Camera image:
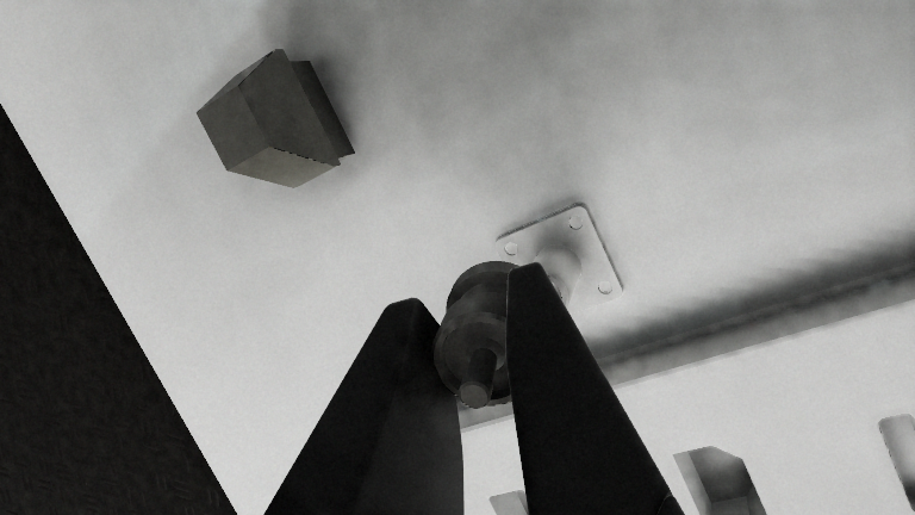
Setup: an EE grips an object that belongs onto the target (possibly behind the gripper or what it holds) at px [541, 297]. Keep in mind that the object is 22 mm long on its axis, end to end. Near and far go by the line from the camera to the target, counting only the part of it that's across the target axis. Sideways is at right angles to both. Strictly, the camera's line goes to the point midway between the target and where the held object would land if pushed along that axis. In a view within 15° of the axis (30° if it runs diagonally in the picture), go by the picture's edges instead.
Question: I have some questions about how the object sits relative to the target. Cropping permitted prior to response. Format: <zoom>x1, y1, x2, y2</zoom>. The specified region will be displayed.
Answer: <zoom>370, 200, 600, 430</zoom>
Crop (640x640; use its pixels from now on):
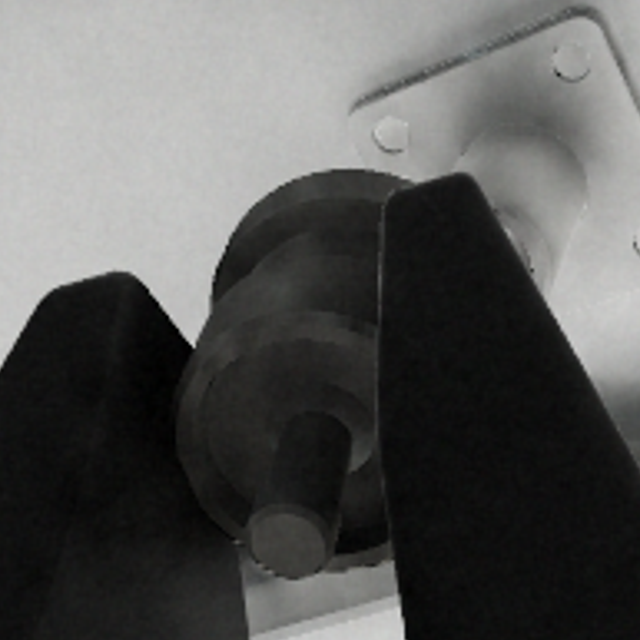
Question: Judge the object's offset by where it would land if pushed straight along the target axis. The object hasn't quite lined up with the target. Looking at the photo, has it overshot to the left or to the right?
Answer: It has overshot to the left.
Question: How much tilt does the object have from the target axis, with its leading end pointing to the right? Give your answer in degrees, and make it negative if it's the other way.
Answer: -8.8
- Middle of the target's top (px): (475, 271)
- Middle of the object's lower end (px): (358, 294)
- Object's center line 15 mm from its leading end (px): (315, 448)
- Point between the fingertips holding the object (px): (279, 303)
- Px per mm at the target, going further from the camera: 16.8
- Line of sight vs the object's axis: 28.0°
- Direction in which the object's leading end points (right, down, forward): [0.19, -0.38, 0.90]
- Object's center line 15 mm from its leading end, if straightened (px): (273, 416)
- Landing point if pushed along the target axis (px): (391, 247)
